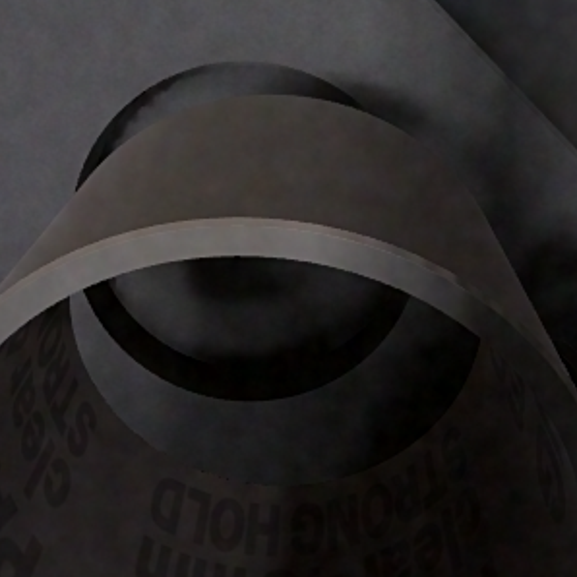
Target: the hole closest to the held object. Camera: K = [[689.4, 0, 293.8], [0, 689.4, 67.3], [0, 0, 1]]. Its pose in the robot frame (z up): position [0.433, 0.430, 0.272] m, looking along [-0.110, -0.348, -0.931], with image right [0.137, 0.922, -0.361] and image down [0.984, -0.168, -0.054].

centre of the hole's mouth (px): (245, 236)
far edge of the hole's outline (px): (211, 397)
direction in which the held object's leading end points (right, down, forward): [0.03, -0.23, 0.97]

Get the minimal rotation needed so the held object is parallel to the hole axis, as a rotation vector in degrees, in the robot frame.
[-1, -7, 2]

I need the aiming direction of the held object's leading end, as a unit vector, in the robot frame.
[-0.33, -0.27, -0.90]
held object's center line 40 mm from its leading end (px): (256, 494)
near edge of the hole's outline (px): (280, 64)
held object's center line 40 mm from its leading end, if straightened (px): (256, 460)
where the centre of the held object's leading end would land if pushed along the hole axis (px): (284, 237)

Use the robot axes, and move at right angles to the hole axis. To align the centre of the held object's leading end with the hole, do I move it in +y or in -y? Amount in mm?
-y, 9 mm

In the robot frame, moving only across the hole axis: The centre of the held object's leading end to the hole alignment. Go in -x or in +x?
-x
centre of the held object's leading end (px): (275, 313)

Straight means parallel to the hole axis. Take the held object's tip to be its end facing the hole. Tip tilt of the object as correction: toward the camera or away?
As correction, the tip should be tilted 7.0° away from the camera.

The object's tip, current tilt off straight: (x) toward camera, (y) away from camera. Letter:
x
